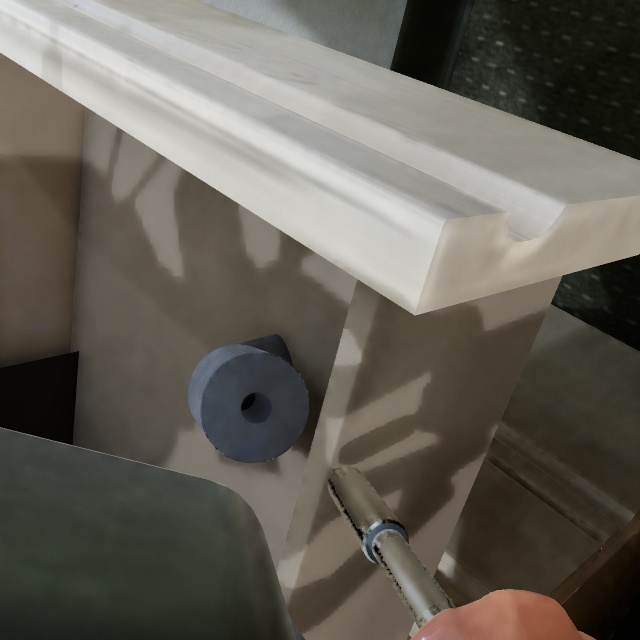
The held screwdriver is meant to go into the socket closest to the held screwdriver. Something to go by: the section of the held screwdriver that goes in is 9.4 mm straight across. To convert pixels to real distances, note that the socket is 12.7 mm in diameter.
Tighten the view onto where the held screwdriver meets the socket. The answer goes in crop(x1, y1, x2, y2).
crop(190, 370, 400, 580)
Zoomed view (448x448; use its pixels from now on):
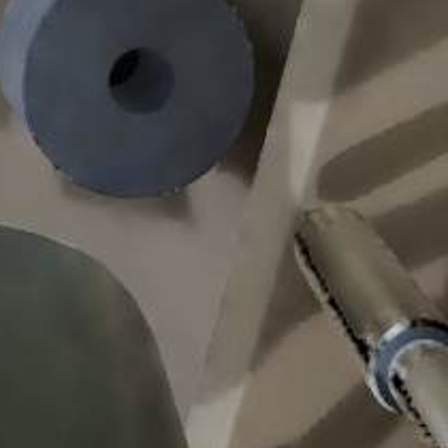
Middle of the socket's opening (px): [141, 81]
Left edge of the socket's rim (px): [108, 82]
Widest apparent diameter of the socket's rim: 68 px
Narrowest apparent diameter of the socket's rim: 64 px
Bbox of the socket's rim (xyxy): [108, 47, 174, 114]
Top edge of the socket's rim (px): [141, 47]
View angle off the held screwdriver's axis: 22°
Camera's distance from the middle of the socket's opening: 27.7 cm
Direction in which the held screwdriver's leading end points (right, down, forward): [-0.19, -0.10, 0.98]
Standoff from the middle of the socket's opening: 100.3 mm
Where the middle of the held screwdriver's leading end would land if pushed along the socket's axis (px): [140, 80]
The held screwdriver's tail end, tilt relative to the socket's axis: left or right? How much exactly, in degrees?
6° left
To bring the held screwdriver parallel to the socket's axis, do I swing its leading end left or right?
Left
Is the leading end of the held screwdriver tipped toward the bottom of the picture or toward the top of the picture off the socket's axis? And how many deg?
3° up
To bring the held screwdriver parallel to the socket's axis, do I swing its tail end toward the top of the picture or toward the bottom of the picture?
Up
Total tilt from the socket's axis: 7°
